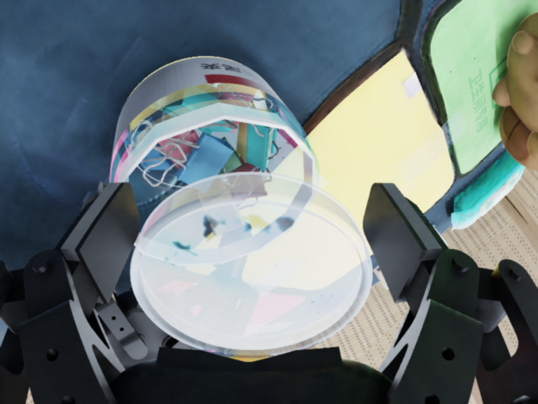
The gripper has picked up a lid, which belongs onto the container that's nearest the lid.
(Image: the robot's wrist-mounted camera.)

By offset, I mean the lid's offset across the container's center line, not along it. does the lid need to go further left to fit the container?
yes

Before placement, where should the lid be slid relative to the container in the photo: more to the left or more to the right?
It should be slid more to the left.

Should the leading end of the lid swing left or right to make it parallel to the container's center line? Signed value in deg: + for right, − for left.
-14

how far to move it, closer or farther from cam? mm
closer, 16.7 mm

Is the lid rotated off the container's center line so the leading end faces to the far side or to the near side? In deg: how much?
far side, 20°

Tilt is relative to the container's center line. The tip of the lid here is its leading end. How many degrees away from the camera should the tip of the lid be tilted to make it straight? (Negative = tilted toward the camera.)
-20°
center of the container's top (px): [222, 209]
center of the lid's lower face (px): [251, 278]
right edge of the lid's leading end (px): [365, 257]
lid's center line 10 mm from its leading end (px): [251, 295]
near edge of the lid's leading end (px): [231, 172]
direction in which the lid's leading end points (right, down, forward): [-0.05, -0.52, 0.86]
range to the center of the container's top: 12.7 cm
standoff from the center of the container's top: 29.1 mm
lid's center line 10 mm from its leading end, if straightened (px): [258, 298]
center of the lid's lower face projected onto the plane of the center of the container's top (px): [234, 228]
